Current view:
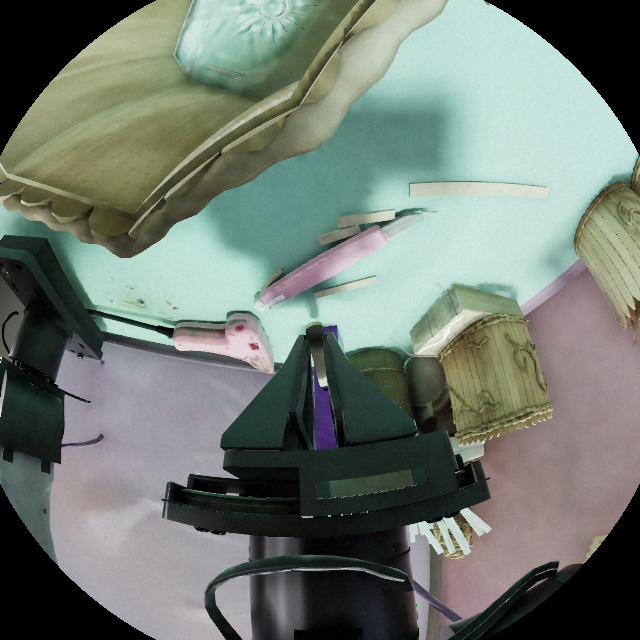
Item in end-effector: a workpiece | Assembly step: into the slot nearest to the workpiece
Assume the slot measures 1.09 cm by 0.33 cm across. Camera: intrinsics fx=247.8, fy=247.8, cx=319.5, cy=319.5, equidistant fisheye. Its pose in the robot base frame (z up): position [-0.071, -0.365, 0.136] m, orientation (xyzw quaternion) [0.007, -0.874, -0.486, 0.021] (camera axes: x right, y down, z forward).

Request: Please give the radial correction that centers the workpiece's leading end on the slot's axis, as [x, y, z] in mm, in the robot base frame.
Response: [-0.2, -0.1, 0.1]
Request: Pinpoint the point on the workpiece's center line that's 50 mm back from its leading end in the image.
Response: (321, 366)
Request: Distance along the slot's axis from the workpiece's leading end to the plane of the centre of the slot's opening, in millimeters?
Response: Unclear at this size: roughly 0 to 20 mm. A closer look would help.
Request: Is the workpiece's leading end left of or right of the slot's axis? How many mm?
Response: Left, 0.2 mm
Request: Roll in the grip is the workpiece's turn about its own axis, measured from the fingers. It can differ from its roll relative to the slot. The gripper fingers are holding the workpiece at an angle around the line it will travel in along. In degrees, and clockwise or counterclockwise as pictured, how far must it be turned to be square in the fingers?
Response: 10 degrees, clockwise
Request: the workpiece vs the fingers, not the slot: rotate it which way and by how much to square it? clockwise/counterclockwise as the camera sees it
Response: clockwise, 10°
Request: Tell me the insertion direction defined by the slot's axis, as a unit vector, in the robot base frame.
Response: [-0.26, 0.97, 0.00]
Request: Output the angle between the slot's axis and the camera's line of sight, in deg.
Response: 19°
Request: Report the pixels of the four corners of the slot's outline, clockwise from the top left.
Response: (322, 388), (334, 386), (334, 390), (323, 391)
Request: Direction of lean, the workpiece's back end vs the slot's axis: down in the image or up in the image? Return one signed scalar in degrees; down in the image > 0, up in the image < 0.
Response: +1
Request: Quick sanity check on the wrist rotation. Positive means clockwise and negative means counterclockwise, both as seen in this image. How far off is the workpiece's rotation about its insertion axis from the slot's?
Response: -13°
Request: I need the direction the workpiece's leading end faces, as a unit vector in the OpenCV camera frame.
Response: [0.07, 0.51, 0.86]
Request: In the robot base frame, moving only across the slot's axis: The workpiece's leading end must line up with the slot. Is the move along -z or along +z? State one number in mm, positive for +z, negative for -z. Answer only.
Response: +0.1
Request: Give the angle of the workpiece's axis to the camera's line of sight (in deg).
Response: 16°
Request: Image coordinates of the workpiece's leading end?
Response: (325, 384)
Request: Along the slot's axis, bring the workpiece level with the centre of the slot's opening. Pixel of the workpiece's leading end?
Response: (328, 389)
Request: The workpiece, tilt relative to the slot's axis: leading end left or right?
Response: Left
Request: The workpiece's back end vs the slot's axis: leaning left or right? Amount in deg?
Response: Right, 9°
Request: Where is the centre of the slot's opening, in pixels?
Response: (328, 389)
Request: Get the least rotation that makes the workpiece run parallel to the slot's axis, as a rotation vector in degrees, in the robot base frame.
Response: [1, 0, 9]
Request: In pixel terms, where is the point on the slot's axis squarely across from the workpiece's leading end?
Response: (325, 385)
